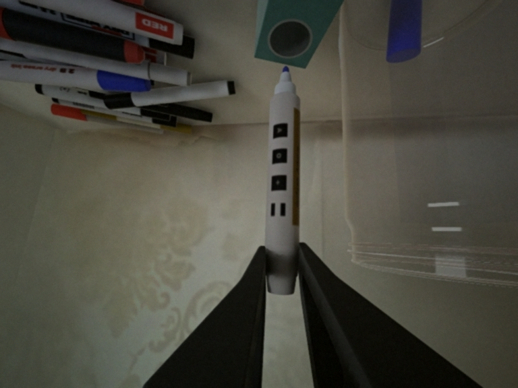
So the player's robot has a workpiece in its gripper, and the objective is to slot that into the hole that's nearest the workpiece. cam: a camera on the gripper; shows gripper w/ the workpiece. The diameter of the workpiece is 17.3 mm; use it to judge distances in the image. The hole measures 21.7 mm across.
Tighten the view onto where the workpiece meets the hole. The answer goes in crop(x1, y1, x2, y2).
crop(200, 0, 390, 190)
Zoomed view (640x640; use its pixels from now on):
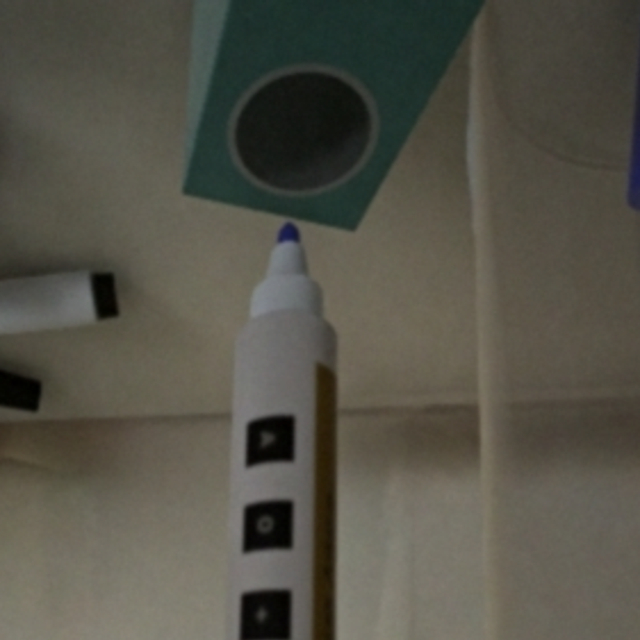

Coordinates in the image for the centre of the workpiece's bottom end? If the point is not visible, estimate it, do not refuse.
(289, 223)

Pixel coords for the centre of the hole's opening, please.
(302, 136)

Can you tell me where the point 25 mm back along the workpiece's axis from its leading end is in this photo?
(286, 350)

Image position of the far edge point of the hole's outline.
(300, 190)

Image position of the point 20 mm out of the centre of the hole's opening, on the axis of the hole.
(299, 243)

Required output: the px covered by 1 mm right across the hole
6.2

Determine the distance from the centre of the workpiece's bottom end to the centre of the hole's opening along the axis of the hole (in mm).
6

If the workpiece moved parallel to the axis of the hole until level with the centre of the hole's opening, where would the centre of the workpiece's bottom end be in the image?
(289, 196)

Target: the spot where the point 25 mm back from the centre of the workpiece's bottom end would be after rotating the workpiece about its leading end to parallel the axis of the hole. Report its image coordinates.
(284, 350)

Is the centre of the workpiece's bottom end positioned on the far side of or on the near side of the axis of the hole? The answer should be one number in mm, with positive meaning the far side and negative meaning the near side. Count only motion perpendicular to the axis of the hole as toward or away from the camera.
12

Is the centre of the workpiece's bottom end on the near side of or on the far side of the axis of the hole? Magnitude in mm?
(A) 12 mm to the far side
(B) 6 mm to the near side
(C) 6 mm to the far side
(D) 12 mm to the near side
A

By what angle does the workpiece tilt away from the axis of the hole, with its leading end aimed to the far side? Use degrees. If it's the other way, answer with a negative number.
0
